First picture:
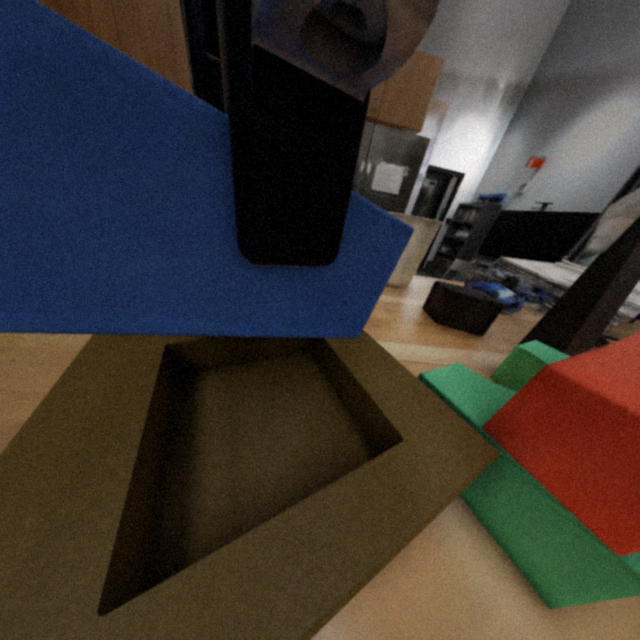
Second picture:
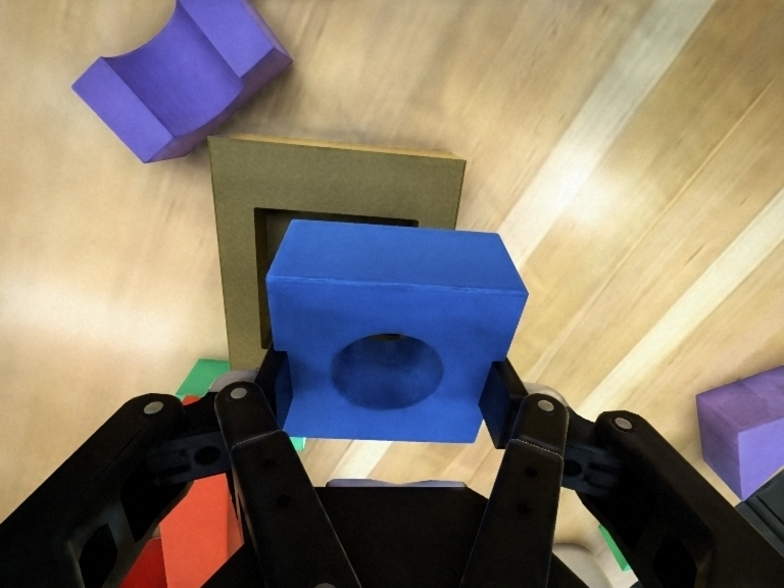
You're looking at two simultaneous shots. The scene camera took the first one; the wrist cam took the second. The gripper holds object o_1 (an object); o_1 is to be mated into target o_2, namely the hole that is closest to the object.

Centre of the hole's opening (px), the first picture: (268, 385)
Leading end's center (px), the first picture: (232, 281)
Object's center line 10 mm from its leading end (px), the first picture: (236, 256)
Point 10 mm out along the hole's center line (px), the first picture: (269, 367)
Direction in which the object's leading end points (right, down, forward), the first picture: [-0.34, 0.85, 0.40]
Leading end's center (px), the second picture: (388, 307)
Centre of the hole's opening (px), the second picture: (335, 288)
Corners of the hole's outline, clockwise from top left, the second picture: (253, 206), (419, 220), (402, 356), (261, 349)
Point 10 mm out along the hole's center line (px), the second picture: (333, 297)
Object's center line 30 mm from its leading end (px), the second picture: (389, 360)
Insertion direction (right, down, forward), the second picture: [-0.04, -0.42, 0.91]
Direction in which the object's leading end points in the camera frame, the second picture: [-0.02, -0.60, 0.80]
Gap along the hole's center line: 34.8 mm
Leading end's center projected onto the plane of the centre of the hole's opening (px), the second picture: (386, 275)
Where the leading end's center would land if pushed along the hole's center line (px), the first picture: (237, 350)
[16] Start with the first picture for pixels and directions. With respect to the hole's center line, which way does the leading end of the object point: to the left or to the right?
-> Left
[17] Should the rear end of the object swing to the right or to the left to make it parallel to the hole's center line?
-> Left
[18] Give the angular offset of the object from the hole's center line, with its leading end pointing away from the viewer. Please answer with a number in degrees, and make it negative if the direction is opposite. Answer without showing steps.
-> -2
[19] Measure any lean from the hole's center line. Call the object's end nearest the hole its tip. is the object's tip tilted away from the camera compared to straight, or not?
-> no
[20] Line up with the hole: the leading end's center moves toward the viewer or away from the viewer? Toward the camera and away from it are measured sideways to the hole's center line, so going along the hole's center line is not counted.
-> Toward
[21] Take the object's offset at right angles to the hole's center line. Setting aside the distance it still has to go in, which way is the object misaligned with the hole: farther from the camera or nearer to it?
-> Farther
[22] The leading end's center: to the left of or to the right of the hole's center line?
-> Left
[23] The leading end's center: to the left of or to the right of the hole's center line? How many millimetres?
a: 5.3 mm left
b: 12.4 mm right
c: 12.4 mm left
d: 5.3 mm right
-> c
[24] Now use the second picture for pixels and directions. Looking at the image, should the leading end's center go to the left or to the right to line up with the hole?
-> Left
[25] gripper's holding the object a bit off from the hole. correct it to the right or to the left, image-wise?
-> to the left
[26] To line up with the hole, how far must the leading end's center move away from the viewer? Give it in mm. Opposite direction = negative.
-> 9.2
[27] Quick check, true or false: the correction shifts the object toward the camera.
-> False
